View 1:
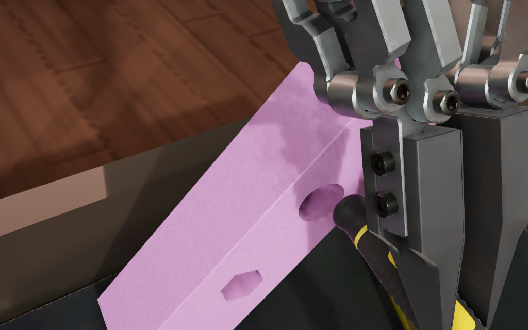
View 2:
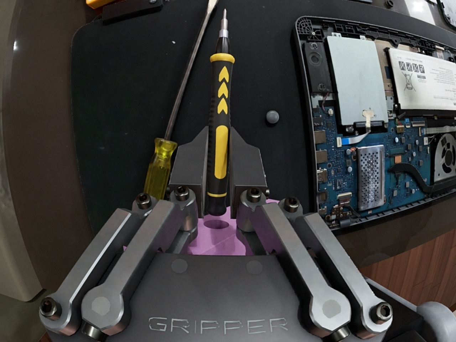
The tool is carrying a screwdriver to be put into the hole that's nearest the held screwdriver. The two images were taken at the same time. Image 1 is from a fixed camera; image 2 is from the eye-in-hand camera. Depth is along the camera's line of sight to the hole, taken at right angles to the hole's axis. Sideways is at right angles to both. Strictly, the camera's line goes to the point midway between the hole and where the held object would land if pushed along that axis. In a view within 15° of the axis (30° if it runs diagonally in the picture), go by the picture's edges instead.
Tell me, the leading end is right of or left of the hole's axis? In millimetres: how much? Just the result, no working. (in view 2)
0.3 mm left

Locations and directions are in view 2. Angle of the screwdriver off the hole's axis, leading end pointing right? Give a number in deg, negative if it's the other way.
1

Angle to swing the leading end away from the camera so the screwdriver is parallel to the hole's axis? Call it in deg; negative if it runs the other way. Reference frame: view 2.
-5

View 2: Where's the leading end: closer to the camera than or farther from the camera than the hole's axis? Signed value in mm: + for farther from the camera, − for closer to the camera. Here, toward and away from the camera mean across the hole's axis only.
-9.8

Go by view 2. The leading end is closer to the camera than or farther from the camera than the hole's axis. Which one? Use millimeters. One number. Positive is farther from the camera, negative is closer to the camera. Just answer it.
-9.8
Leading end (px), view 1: (346,205)
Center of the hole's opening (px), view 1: (321,202)
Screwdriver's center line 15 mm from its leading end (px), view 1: (373,237)
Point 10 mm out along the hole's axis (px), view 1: (336,223)
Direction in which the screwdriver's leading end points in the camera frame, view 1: [-0.46, -0.59, 0.66]
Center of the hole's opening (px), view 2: (216,224)
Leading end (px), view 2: (216,213)
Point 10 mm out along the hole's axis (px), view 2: (216,210)
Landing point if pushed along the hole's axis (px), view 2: (215,229)
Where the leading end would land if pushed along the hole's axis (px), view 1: (328,182)

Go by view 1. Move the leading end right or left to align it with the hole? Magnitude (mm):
5.9 mm left

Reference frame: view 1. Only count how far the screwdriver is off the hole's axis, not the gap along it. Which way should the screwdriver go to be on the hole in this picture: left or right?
left
